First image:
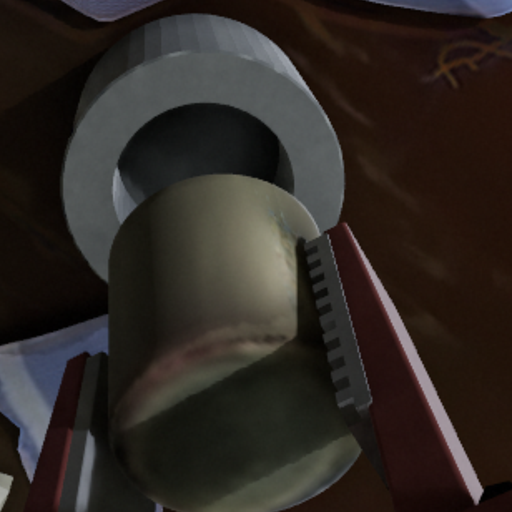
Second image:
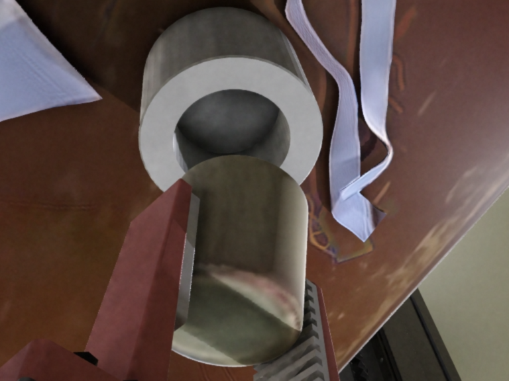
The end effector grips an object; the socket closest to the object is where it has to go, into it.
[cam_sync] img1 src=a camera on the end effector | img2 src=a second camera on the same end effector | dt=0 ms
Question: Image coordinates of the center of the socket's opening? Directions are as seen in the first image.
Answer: (204,190)
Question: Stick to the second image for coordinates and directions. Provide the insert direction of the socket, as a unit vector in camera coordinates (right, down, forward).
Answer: [-0.11, -0.58, 0.81]
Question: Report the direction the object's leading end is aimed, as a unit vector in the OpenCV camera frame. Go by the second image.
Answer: [0.10, -0.65, 0.75]
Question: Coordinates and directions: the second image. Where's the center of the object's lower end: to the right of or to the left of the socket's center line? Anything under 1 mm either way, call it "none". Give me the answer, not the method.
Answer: none
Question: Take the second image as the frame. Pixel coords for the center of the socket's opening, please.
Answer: (232,142)
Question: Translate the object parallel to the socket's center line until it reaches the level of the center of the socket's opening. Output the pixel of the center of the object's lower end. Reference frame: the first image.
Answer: (205,192)
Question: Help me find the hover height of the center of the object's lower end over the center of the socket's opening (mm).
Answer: 34.2
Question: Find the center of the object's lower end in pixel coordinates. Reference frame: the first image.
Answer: (215,259)
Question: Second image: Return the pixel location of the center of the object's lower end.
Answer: (241,205)
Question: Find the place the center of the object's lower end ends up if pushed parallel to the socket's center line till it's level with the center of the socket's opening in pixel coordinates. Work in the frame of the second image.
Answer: (231,143)
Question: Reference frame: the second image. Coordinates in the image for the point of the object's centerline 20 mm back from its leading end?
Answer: (232,257)
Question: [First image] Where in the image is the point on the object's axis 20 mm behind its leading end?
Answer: (227,335)
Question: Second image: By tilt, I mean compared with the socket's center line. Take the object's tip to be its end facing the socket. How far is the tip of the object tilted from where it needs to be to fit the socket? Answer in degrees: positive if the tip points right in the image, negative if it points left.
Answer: +13°
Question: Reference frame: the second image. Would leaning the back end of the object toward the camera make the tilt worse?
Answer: No
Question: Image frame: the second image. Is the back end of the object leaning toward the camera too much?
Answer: No
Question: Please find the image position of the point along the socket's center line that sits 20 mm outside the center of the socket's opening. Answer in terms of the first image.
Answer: (209,226)
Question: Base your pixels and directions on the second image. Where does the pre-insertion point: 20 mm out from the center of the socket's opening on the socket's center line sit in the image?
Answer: (237,176)
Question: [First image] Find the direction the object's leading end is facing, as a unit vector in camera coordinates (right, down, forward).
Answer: [-0.10, -0.53, 0.84]
